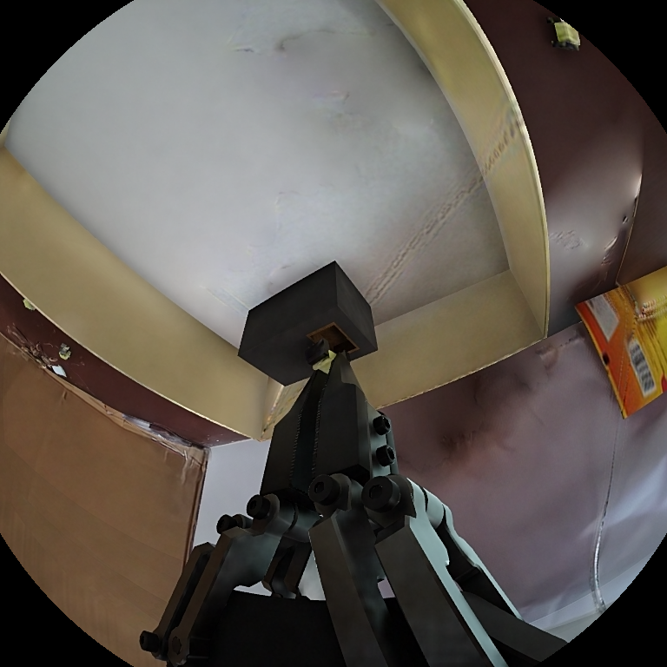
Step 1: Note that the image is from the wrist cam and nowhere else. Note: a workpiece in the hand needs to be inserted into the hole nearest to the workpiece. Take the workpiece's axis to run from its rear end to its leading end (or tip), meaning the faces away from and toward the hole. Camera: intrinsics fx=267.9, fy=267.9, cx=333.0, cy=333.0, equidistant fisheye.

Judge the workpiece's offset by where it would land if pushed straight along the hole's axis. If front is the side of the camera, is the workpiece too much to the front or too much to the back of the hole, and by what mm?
Too much to the back, 2.5 mm.

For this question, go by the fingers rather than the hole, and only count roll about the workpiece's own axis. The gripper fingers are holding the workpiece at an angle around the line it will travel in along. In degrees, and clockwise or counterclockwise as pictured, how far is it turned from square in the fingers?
5 degrees, counterclockwise

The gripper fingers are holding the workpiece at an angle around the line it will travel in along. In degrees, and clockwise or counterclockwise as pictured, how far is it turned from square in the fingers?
5 degrees, counterclockwise

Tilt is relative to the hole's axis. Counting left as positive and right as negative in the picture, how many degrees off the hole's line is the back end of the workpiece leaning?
-8°

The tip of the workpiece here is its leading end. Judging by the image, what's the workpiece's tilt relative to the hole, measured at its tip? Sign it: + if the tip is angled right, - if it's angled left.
-8°

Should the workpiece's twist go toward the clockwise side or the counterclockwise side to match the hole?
clockwise

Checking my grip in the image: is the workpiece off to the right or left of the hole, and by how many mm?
Left, 3.0 mm

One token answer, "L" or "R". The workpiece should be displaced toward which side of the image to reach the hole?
R

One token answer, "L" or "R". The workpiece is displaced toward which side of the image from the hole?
L
